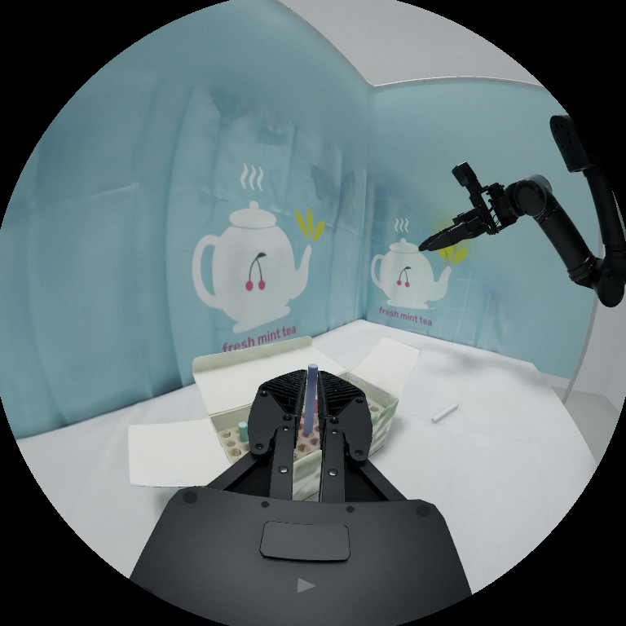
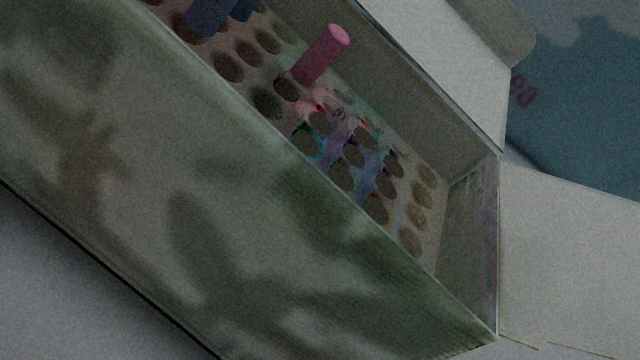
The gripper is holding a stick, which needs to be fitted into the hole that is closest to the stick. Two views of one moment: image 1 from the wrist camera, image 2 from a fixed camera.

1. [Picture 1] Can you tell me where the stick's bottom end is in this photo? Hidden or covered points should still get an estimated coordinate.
(307, 430)

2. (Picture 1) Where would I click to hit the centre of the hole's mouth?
(309, 434)

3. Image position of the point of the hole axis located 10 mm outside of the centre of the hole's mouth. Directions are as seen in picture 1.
(310, 427)

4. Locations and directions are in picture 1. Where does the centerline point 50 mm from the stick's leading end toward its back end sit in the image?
(311, 387)

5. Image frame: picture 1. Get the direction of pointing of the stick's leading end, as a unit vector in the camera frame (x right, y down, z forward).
[-0.07, 0.97, 0.22]

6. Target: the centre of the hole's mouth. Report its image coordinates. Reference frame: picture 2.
(188, 32)

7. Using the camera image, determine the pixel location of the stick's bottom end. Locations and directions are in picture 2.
(200, 24)

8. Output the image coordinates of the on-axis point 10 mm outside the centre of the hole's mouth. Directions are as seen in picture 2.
(207, 2)

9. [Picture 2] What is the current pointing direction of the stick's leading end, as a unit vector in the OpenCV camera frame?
[-0.63, 0.52, 0.58]

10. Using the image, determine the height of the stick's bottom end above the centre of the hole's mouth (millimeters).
2.0 mm

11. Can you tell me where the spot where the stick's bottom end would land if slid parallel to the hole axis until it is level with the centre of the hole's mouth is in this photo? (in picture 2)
(196, 29)

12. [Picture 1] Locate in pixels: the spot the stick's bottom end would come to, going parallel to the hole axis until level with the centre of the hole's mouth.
(307, 432)

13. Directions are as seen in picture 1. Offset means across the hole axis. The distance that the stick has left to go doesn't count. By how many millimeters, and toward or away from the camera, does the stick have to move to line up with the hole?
2.7 mm toward the camera.

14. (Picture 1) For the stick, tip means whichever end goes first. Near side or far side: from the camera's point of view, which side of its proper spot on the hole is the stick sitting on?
Far side

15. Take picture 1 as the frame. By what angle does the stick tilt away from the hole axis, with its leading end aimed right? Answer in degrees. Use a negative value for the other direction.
0

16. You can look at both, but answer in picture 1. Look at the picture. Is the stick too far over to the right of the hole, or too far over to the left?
left

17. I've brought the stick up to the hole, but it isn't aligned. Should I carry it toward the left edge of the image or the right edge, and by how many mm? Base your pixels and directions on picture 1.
The right edge, 1.8 mm

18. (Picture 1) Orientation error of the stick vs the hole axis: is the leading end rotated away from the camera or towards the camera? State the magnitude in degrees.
Towards, 2 deg

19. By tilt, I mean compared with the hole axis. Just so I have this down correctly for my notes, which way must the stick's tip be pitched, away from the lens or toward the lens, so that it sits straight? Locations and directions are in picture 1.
Away
